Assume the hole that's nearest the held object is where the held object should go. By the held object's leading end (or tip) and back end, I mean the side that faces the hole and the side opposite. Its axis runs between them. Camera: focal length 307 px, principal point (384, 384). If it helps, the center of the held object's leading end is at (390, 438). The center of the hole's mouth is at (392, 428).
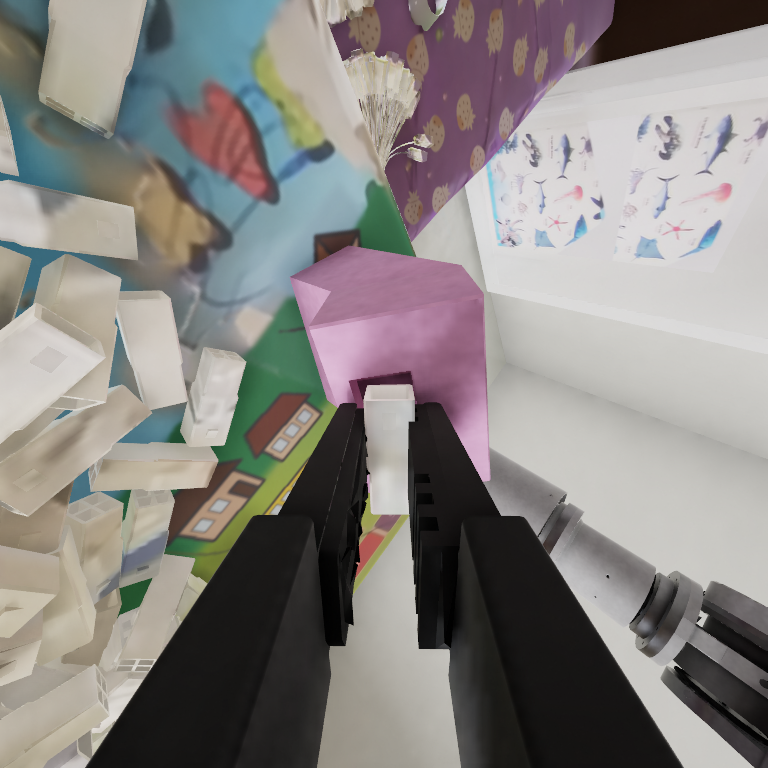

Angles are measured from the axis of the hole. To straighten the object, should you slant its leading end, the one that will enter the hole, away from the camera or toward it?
toward
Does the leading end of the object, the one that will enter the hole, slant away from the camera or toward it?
away
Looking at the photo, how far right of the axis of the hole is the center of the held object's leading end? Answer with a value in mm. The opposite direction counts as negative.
-0.4
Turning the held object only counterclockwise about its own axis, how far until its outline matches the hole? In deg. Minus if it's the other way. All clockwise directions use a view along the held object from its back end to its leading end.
+10
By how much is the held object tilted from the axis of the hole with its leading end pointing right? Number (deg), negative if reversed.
-1
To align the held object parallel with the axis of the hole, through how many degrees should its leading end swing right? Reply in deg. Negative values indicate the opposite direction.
+1
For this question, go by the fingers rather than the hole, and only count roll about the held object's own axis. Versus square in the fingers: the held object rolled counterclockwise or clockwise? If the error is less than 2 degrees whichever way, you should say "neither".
neither
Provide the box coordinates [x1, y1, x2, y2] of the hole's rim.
[348, 370, 429, 474]
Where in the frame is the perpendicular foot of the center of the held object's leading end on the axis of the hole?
(392, 438)
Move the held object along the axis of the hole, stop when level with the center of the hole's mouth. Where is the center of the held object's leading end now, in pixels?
(390, 428)
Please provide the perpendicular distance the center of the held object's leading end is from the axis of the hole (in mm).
0.4
